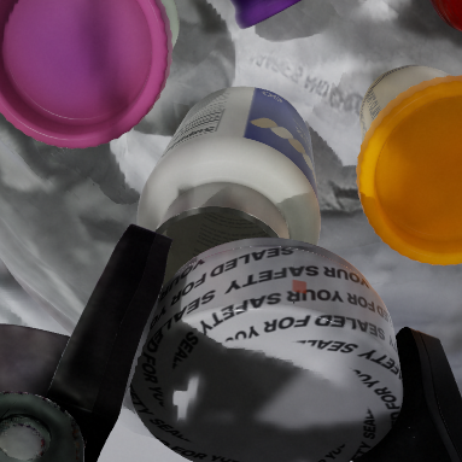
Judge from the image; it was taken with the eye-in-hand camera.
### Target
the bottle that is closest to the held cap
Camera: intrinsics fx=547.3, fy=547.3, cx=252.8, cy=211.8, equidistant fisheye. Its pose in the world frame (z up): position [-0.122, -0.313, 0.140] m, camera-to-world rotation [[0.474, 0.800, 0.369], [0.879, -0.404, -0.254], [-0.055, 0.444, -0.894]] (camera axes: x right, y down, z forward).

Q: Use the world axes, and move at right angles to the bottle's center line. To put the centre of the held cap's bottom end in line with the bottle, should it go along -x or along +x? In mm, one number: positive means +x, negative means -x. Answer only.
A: 0.8
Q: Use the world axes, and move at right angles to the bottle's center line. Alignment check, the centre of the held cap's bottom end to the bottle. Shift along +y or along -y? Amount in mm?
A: -y, 13.9 mm
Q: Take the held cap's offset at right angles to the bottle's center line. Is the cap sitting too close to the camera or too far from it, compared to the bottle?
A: Too close
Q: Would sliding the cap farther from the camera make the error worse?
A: No
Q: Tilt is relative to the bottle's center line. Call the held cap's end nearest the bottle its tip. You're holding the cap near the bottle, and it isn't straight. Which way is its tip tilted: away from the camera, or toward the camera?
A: toward
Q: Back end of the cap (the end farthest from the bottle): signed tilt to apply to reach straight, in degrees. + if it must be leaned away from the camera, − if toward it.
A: -5.2°
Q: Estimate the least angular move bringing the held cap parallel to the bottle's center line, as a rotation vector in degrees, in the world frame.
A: [-3, -4, 0]
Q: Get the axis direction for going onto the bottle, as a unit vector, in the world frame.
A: [0.00, 0.00, -1.00]
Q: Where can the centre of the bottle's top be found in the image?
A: [217, 276]
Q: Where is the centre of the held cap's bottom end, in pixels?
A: [269, 328]
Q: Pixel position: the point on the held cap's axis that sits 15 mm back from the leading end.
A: [265, 397]
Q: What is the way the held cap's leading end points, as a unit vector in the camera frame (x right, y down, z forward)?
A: [0.06, -0.52, 0.85]
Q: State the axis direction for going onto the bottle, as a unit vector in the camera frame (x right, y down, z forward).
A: [0.05, -0.44, 0.89]
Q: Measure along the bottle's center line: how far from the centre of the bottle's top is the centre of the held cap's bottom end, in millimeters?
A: 26.4 mm
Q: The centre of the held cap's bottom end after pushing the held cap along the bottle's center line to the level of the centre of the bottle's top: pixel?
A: [273, 248]
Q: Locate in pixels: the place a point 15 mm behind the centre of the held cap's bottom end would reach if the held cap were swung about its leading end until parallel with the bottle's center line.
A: [266, 391]
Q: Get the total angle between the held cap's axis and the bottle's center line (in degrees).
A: 5.2 deg
